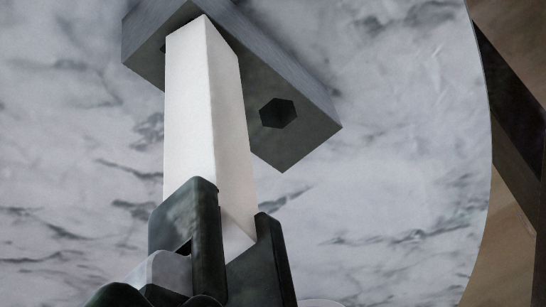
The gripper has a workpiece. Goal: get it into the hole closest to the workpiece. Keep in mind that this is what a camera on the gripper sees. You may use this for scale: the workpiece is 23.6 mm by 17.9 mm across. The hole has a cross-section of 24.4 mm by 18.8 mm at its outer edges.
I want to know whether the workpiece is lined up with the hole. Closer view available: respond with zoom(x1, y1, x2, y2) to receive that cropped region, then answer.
zoom(60, 0, 310, 250)
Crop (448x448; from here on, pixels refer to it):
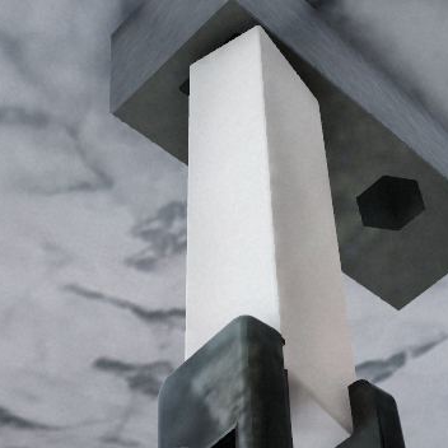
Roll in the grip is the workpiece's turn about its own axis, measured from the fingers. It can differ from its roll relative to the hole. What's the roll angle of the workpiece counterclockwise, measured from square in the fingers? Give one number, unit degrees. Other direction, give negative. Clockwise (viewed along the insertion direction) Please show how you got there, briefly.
Across its leading end, its midline runs from (221,103) to (290,63)
Square in the fingers, that would run from (228,109) to (283,56)
So it's rolled about 14° clockwise
Answer: -14
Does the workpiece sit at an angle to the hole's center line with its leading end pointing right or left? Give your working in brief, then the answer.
Leading end at (255,83)
50 mm back along its center line: (265,236)
If it were straight, that would be at (280,233)
The difference has a component of 15.1 px left
At about 5.56 px/mm, that's 15.1 / 5.56 = 2.7 mm
Its back end leans asin(2.7 / 50) = 3° that way, so its leading end points right
Answer: Right
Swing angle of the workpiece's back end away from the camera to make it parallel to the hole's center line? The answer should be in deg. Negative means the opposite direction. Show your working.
Leading end at (255,83)
50 mm back along its center line: (265,236)
If it were straight, that would be at (280,233)
The difference has a component of 0.2 px away from the camera
At about 4.19 px/mm, that's 0.2 / 4.19 = 0.0 mm
Its back end leans asin(0.0 / 50) = 0° that way
Answer: 0
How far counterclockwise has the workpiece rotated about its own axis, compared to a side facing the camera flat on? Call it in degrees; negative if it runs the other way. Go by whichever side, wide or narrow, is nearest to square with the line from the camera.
+31
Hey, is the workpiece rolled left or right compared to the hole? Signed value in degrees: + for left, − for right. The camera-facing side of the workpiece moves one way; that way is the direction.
-12
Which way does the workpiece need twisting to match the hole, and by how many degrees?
Counterclockwise, 12°
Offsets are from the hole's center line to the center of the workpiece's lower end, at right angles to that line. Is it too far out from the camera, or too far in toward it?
Too far in toward the camera, 3.7 mm.
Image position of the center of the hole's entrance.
(248,92)
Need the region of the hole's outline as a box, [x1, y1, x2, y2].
[176, 30, 317, 149]
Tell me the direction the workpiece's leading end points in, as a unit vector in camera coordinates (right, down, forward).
[-0.12, -0.68, 0.72]
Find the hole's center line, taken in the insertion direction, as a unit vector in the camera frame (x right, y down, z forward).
[-0.18, -0.68, 0.72]
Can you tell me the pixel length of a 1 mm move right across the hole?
4.6
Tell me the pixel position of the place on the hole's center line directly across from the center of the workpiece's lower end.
(249,99)
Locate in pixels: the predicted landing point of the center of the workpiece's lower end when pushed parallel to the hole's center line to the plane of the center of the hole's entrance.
(254,77)
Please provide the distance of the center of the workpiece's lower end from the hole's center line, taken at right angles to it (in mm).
4.1 mm
